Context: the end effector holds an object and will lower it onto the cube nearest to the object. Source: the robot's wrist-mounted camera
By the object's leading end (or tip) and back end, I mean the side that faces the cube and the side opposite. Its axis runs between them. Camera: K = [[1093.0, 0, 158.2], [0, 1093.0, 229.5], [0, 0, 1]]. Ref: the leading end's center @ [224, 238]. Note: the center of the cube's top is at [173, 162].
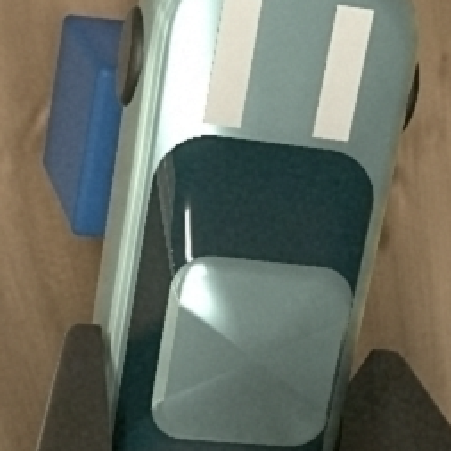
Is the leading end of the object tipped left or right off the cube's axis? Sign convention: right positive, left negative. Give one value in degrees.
7

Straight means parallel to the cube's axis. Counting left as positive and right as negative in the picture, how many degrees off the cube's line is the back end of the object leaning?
7°

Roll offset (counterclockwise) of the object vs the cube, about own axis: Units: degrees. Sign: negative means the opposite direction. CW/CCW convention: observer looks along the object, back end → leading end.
-1

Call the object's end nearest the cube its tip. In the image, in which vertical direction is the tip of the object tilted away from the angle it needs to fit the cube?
Down

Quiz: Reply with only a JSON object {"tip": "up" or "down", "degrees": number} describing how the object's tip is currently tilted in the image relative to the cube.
{"tip": "down", "degrees": 12}
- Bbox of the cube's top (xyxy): [70, 66, 278, 246]
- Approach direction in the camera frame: [-0.27, -0.46, 0.85]
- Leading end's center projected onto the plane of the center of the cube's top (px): [172, 163]
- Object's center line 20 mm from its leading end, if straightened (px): [284, 326]
